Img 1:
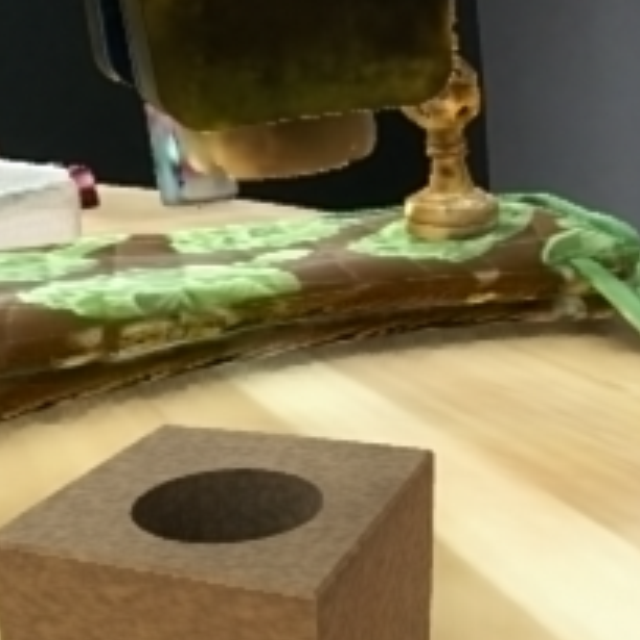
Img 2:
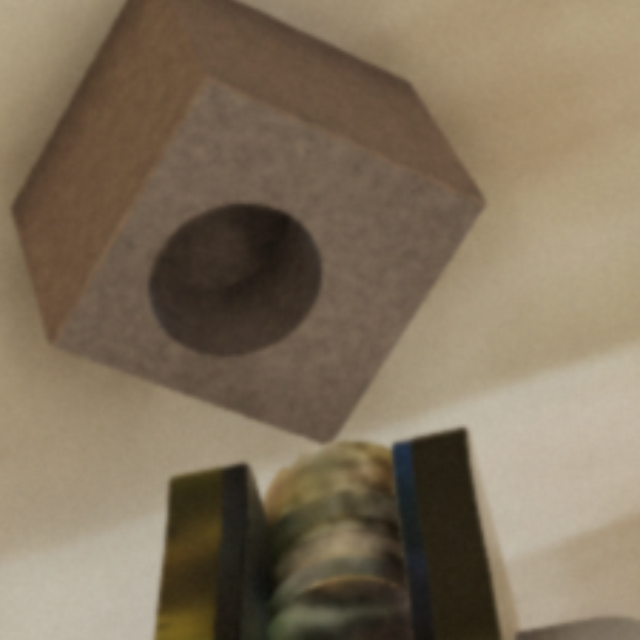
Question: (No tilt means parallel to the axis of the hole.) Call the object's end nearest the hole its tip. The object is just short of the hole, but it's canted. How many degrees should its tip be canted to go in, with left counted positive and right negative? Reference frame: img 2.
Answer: +11°
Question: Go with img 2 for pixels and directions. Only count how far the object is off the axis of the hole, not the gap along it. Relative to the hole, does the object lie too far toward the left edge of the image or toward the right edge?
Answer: It lies too far toward the right edge.
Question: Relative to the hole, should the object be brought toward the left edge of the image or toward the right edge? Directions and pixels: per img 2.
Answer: It should be brought toward the left edge.
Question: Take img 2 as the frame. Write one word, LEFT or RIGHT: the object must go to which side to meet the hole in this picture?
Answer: LEFT
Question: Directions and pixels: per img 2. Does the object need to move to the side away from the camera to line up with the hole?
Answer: No
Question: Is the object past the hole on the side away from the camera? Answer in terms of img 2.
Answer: Yes
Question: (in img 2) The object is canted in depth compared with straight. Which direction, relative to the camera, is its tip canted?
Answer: Away from the camera
